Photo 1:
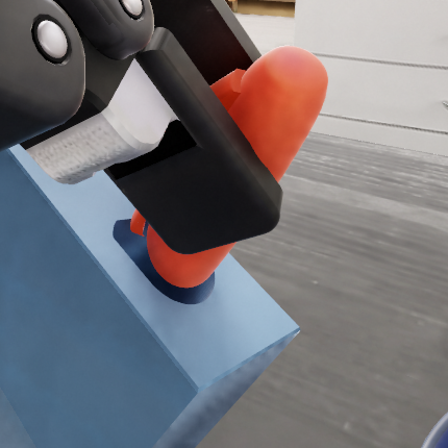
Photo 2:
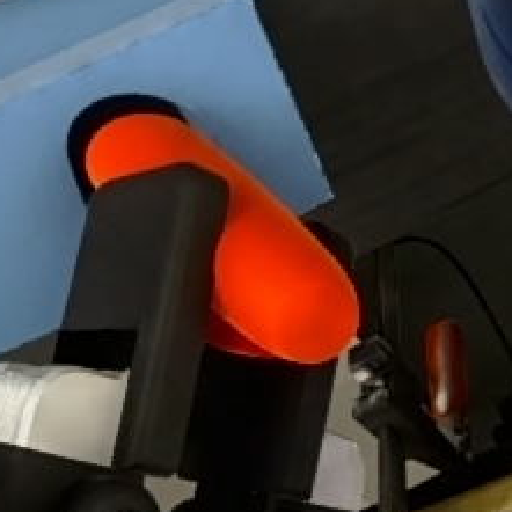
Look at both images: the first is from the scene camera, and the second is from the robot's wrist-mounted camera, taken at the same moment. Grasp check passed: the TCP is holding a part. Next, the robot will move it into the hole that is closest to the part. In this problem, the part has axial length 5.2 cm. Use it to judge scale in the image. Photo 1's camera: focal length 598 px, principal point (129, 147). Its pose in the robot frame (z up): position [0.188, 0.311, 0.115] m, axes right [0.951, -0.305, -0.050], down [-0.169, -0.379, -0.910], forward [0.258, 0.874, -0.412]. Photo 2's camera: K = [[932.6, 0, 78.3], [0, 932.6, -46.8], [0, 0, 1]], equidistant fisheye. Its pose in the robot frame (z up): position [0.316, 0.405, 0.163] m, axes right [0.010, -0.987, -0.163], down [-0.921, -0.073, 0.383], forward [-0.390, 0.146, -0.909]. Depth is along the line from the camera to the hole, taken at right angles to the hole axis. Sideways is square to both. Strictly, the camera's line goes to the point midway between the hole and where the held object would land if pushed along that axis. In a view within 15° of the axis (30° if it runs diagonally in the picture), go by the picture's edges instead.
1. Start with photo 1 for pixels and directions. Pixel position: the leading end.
(178, 240)
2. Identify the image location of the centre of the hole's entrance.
(170, 254)
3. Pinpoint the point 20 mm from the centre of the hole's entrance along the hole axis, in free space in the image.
(217, 186)
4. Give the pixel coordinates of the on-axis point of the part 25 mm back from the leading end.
(226, 170)
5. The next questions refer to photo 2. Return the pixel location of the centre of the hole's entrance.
(145, 164)
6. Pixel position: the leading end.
(147, 167)
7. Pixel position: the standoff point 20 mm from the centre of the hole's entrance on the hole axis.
(168, 187)
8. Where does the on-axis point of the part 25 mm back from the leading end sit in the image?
(217, 235)
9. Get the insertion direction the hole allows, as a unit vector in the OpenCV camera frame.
[-0.09, 0.06, 0.99]
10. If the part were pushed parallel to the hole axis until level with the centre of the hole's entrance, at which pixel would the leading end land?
(143, 163)
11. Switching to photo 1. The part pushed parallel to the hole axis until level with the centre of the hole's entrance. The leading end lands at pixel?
(170, 253)
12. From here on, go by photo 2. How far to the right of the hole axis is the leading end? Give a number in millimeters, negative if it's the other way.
-0.4
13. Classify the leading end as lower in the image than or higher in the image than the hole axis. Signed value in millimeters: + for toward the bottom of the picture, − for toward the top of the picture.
-0.1
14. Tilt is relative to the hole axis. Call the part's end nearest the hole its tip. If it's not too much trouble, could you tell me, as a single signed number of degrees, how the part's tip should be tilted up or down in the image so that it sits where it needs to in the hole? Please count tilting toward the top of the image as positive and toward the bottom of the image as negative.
-13°
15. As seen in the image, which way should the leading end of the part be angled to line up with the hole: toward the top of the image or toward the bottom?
bottom
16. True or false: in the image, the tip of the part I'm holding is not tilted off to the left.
False
